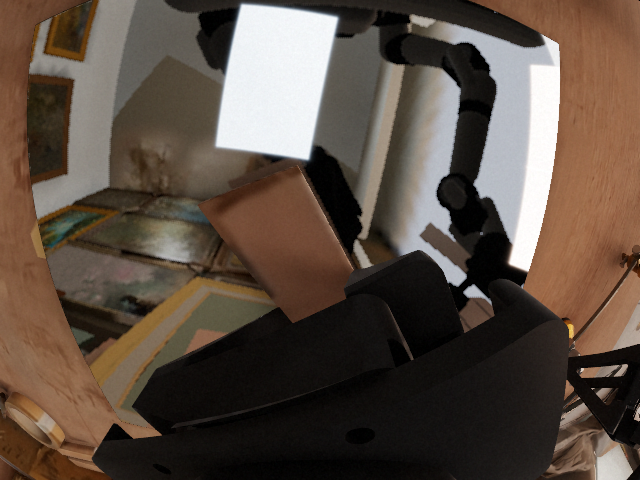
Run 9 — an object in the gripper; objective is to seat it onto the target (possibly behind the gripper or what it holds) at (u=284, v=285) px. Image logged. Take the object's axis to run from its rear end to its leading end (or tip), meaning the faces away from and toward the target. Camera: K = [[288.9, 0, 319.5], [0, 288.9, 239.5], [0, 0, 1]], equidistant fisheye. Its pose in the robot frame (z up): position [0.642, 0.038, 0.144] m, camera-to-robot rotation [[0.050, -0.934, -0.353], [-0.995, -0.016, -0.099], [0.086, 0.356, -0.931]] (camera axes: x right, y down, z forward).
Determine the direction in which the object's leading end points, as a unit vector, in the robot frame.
[0.08, 0.01, -1.00]
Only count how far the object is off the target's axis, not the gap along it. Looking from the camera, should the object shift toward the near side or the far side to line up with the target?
Far side
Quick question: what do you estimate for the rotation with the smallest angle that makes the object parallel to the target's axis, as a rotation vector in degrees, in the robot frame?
[-1, 5, 0]
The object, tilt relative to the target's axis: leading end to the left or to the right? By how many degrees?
0 deg
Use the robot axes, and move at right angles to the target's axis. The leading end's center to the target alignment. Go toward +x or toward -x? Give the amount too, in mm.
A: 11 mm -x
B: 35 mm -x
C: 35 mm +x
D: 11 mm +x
A
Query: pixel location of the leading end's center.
[313, 288]
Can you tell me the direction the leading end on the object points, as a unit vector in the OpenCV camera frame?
[-0.09, -0.43, 0.90]
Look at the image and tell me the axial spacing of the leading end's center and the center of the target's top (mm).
22
